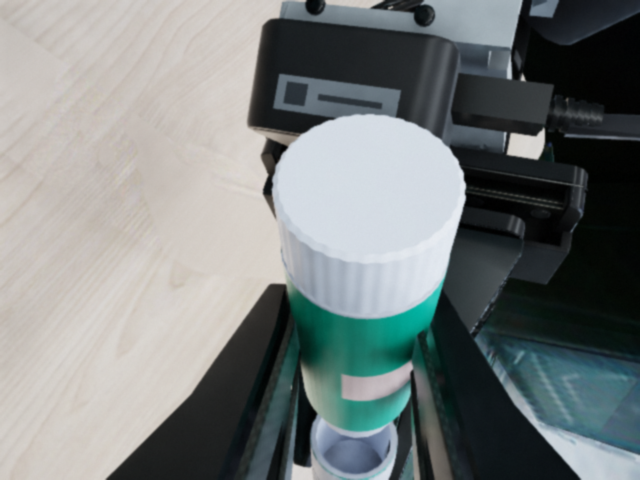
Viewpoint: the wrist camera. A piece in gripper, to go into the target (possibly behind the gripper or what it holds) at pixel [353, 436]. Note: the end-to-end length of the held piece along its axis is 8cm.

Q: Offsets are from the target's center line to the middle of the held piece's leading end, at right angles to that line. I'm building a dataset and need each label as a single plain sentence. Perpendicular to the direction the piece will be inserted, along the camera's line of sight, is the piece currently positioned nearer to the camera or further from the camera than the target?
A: It is positioned nearer to the camera.
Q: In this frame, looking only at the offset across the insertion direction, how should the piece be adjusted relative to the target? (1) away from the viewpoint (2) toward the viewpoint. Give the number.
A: 1
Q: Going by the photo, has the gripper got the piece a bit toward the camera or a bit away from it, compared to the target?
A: A bit toward the camera, 3 mm.
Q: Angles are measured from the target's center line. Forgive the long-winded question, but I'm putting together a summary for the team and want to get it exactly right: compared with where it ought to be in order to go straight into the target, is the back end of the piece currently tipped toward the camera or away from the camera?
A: Toward
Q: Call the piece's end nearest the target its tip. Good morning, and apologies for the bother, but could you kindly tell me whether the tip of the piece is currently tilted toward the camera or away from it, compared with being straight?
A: Away
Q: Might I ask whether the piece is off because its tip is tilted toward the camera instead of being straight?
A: No
